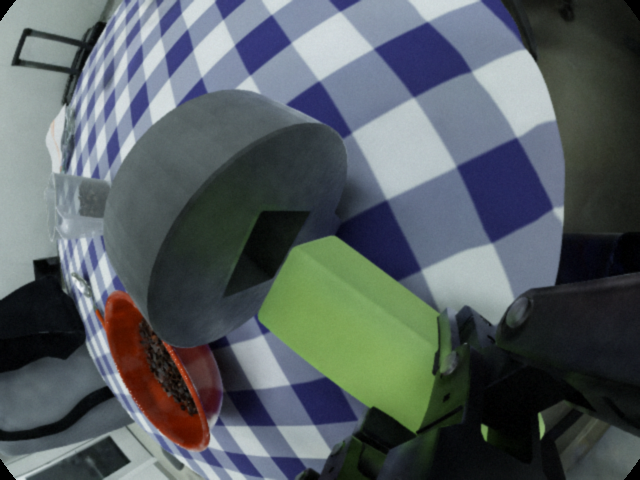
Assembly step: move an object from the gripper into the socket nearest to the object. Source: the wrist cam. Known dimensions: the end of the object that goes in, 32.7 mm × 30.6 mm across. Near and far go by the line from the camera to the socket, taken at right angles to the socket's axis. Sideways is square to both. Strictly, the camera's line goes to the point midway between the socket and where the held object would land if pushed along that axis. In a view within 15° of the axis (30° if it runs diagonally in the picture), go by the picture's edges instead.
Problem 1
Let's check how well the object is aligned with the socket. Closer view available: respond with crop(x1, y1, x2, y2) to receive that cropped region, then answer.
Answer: crop(160, 120, 510, 470)
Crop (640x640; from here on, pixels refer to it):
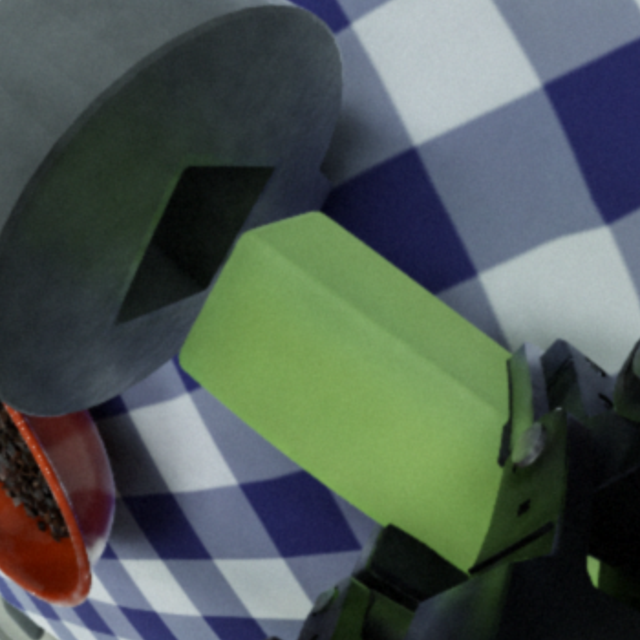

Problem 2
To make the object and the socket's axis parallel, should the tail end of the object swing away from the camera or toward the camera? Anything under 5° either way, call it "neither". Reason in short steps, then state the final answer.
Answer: If it were straight, the object would be seen about 74° from end-on
It's seen about 75° from end-on
Its tail end leans 75 - 74 = 1° away from the camera, so its leading end points toward the camera
=> neither

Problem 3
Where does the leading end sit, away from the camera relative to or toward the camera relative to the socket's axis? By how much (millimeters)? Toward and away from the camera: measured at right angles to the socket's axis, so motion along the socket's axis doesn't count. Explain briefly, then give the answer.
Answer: Leading end at (244, 277), socket at (197, 241)
Gap along the axis ≈ 10.3 mm
Pushed straight in, it lands at (207, 246)
Its miss has a component of 10.3 px away from the camera
Scale that way ≈ 1.91 px/mm
Offset = 10.3 / 1.91 = 5.4 mm
=> away, 5.4 mm

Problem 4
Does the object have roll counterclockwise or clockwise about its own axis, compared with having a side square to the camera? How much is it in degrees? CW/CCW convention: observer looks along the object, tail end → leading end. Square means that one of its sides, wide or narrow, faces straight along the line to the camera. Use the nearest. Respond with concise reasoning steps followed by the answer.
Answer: Across its leading end, its midline runs from (213, 331) to (281, 213)
Square to the camera, that would run from (196, 337) to (292, 217)
So it's rolled about 30° counterclockwise
=> counterclockwise, 30°

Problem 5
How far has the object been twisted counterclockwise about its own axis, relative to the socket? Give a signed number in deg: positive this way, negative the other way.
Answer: 2
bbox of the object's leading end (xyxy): [170, 205, 310, 357]
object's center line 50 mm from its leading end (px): (449, 432)
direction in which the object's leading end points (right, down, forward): [-0.78, -0.57, 0.26]
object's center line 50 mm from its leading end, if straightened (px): (448, 434)
